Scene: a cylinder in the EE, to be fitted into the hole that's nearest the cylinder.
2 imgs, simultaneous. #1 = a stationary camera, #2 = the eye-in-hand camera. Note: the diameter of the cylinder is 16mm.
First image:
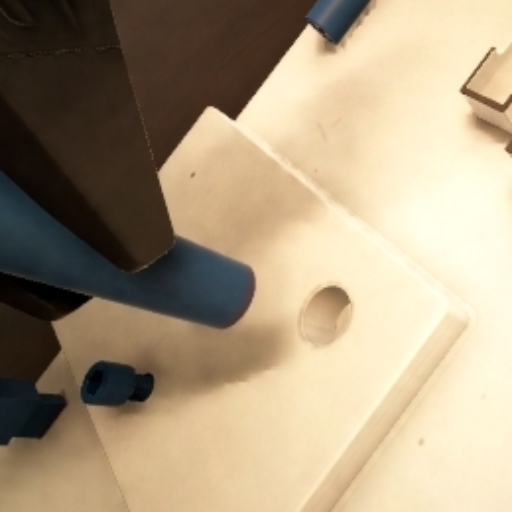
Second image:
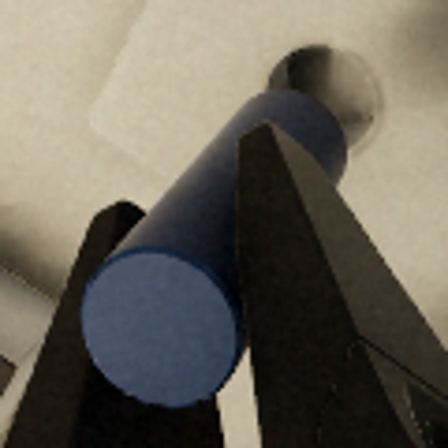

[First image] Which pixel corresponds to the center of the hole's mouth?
[325, 315]

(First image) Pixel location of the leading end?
[230, 295]

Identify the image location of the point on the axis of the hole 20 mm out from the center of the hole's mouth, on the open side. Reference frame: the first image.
[269, 295]

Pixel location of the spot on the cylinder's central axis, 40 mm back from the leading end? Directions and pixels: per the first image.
[25, 225]

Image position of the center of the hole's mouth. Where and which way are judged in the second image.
[320, 100]

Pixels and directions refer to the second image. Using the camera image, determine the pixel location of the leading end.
[287, 147]

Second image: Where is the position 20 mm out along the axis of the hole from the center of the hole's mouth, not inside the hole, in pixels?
[289, 144]

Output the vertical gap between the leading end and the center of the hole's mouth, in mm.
28.6 mm

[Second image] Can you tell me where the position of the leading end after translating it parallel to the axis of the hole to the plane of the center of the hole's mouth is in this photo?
[332, 83]

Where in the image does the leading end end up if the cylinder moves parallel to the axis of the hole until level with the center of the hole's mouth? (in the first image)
[317, 324]

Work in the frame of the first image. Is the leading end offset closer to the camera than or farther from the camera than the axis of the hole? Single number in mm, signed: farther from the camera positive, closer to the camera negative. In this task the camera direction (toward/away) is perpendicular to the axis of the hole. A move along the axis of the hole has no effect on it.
1.5

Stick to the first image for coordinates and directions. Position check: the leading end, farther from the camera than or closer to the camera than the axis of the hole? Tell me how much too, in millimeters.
farther, 1.5 mm

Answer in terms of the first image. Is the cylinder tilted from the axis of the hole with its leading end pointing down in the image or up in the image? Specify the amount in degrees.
down, 1°

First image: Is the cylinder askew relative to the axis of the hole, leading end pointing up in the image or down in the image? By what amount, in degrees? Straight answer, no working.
down, 1°

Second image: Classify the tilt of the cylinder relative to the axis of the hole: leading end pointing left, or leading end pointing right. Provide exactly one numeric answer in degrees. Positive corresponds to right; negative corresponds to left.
0

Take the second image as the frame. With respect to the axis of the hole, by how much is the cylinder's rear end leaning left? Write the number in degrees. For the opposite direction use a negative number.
0
